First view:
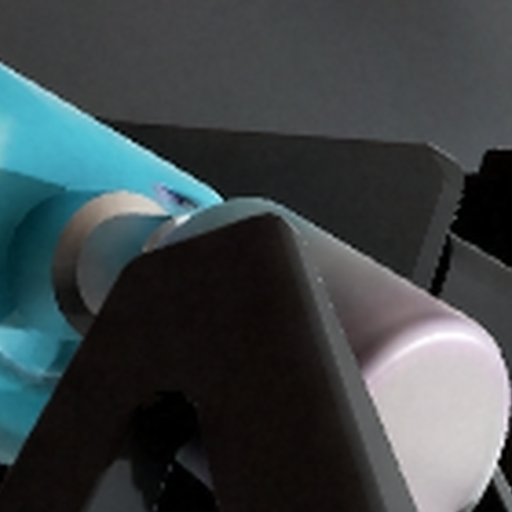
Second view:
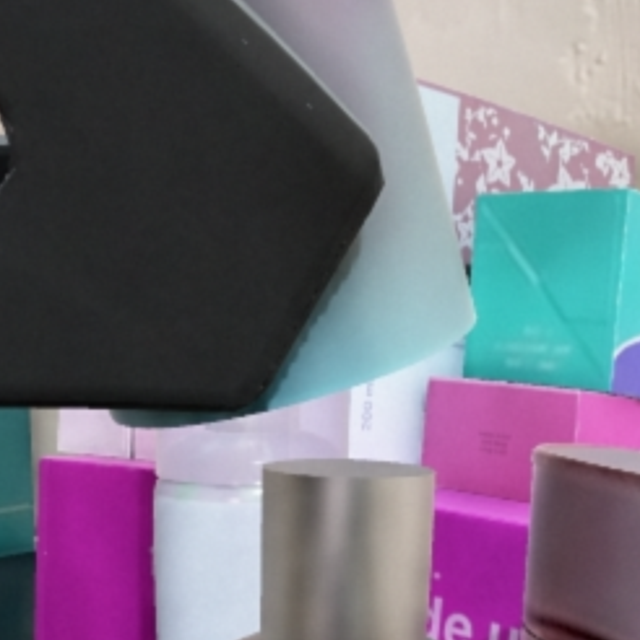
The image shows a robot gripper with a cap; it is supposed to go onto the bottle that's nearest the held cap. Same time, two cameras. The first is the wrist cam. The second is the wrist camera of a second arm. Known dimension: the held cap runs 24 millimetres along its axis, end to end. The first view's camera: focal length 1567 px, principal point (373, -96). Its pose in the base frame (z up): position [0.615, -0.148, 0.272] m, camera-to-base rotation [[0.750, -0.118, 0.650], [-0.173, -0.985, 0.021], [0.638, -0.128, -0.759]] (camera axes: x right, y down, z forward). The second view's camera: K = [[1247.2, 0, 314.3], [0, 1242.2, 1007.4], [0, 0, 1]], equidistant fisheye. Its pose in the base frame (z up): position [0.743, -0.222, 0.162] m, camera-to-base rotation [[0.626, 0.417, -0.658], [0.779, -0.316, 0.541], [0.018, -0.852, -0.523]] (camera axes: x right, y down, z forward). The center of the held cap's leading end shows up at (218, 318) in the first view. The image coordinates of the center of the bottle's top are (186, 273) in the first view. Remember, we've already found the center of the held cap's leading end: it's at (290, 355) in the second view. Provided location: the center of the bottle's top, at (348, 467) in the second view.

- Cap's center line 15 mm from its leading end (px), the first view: (332, 400)
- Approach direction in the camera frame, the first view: [-0.64, 0.13, 0.76]
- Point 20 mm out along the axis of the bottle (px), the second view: (356, 130)
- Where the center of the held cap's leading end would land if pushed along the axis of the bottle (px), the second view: (288, 467)
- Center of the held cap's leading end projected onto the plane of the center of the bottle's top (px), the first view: (175, 313)
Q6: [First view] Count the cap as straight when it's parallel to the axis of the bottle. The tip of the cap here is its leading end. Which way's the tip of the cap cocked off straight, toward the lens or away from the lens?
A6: Toward
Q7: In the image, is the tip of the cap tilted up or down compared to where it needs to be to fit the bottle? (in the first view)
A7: up
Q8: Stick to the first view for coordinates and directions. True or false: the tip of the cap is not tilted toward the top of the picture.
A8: False
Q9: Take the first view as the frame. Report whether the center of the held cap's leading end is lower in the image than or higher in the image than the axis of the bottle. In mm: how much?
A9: 3.4 mm lower
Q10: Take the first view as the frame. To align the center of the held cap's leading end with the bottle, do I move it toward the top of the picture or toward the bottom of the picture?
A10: Up
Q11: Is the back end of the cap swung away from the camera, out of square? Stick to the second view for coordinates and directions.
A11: No
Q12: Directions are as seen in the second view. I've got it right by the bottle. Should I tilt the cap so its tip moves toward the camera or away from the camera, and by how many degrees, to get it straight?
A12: Tip toward the camera, 13°
